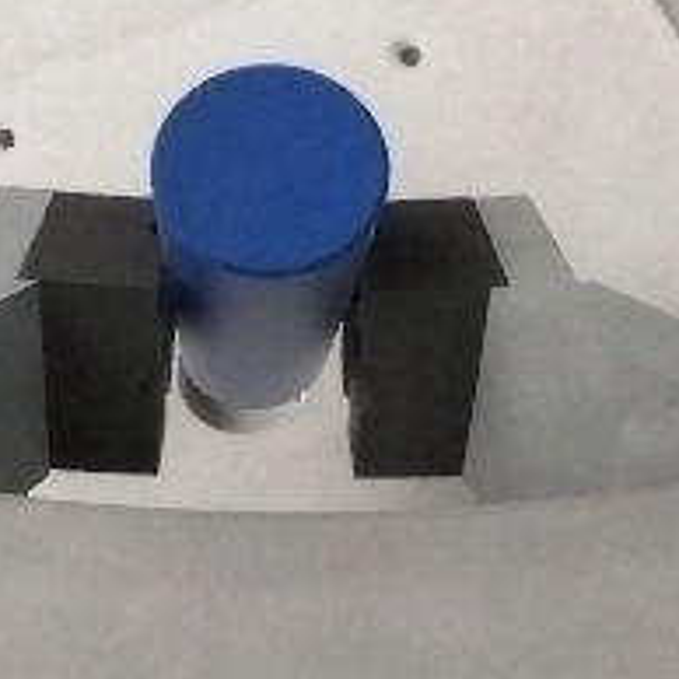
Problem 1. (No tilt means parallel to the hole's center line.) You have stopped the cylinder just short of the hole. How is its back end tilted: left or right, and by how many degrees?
Right, 6°

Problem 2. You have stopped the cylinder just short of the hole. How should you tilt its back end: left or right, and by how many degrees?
Left, 6°

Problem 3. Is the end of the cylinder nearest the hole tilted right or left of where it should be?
left

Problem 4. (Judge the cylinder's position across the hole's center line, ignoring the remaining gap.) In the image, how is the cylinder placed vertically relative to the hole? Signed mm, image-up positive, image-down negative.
-3 mm

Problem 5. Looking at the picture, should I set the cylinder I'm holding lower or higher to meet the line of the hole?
higher

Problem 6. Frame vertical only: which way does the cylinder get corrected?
Toward the top

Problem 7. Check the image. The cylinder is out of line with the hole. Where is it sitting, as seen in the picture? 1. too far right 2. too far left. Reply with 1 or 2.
1

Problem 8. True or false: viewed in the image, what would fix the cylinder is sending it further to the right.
False

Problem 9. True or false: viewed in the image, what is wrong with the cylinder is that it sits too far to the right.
True
